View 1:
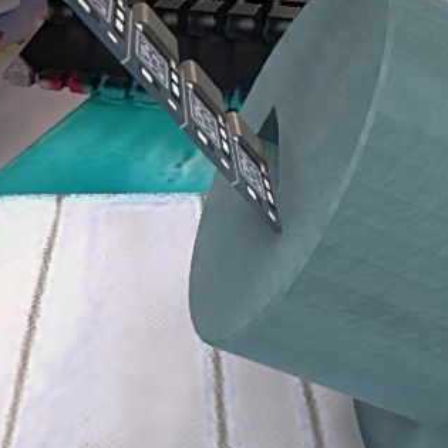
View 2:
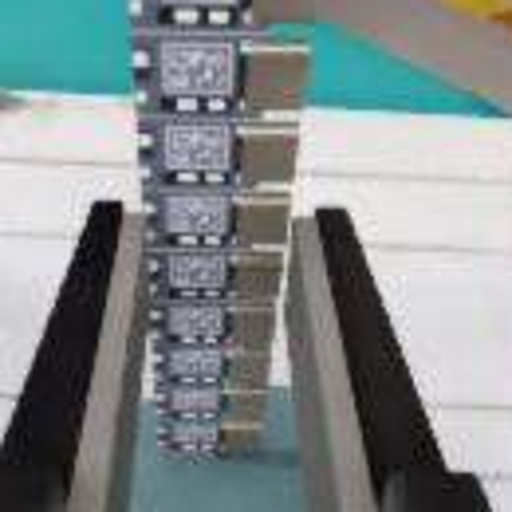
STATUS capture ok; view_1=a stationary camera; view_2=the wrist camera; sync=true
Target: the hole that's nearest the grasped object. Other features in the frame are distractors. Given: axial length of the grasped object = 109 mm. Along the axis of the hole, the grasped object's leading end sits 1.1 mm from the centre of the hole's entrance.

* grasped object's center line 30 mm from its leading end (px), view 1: [140, 44]
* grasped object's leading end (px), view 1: [270, 192]
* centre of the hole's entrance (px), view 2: [274, 458]
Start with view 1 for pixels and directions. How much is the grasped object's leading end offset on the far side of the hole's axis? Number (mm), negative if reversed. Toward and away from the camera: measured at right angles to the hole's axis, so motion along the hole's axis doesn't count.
-11.8
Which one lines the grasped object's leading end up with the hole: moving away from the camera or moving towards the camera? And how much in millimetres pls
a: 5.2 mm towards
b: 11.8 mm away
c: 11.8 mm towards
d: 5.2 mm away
b
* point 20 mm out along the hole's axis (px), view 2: [288, 365]
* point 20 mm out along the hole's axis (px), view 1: [158, 105]
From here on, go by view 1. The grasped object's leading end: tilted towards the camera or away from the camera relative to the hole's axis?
away
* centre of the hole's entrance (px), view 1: [269, 152]
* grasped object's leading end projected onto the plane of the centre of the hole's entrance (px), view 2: [208, 453]
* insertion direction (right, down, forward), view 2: [-0.11, 0.94, 0.32]
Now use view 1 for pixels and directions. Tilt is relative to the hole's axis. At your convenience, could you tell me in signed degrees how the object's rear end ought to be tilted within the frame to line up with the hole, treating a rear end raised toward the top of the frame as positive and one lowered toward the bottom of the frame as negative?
-22°
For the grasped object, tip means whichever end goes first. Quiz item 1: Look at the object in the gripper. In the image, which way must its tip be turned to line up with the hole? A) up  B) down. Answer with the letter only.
A
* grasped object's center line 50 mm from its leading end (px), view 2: [209, 269]
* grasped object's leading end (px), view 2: [208, 449]
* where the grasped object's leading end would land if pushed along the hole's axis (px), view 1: [276, 194]
